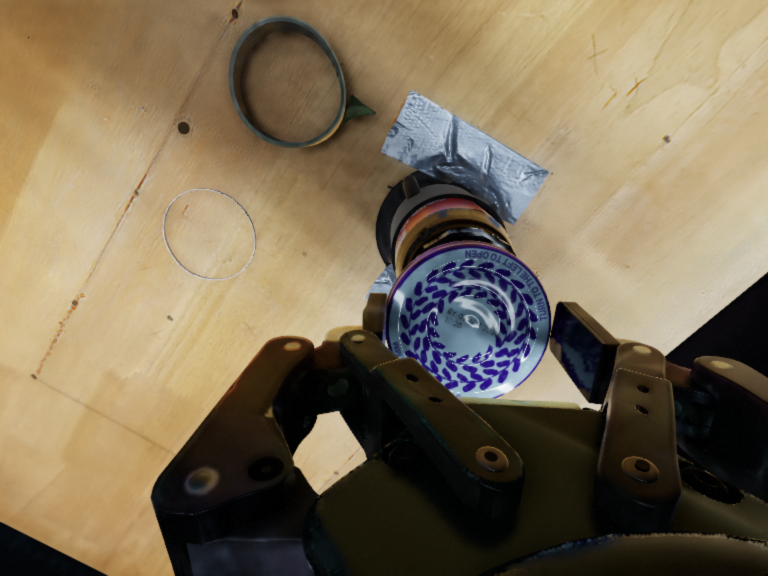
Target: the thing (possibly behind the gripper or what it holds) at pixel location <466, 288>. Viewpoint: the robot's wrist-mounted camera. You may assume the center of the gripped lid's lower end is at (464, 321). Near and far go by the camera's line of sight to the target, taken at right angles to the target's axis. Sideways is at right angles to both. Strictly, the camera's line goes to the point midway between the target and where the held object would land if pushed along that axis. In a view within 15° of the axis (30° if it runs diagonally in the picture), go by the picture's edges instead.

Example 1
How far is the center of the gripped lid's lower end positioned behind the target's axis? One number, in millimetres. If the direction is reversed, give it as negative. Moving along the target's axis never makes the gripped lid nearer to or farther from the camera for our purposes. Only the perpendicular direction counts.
-4.1
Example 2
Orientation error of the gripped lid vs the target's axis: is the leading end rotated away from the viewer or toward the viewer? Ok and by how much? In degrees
away, 8°
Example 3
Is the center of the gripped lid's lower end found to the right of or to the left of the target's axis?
left
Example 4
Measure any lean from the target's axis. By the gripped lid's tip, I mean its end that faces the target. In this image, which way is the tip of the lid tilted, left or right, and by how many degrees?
Left, 4 degrees
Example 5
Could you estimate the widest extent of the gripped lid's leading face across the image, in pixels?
162 px
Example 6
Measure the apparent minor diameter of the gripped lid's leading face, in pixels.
154 px
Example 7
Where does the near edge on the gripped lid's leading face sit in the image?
(432, 248)
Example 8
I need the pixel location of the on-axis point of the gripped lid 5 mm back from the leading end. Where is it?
(466, 324)
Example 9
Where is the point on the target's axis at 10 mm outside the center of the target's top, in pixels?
(469, 295)
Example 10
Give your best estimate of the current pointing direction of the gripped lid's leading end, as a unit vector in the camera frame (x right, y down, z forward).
[0.02, -0.18, 0.98]
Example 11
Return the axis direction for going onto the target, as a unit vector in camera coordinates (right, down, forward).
[0.03, -0.34, 0.94]
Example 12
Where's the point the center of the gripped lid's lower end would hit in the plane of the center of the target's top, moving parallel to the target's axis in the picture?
(451, 286)
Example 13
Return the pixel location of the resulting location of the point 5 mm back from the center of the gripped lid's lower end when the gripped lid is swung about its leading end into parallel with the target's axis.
(466, 326)
